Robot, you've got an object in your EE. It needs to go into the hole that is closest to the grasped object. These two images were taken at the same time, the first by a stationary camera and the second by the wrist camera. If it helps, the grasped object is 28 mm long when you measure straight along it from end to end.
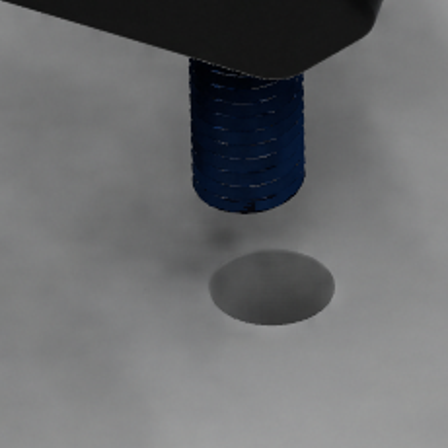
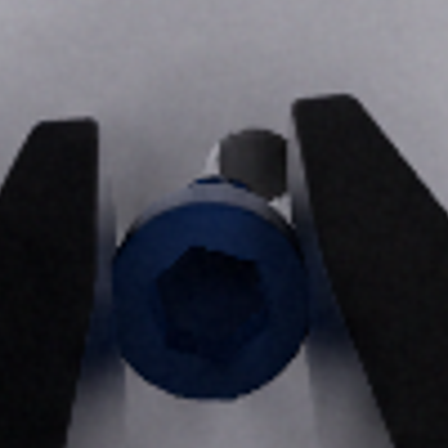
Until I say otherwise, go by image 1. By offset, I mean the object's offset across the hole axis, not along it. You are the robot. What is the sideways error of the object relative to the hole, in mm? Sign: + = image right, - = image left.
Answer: -2 mm
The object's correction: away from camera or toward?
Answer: Toward the camera.
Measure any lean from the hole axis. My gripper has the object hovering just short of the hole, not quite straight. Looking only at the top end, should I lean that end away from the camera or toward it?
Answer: Away from the camera.
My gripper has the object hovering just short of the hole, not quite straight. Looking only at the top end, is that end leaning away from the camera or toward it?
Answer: Toward the camera.
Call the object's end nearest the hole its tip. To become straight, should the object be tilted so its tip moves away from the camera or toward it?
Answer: It should be tilted so its tip moves toward the camera.
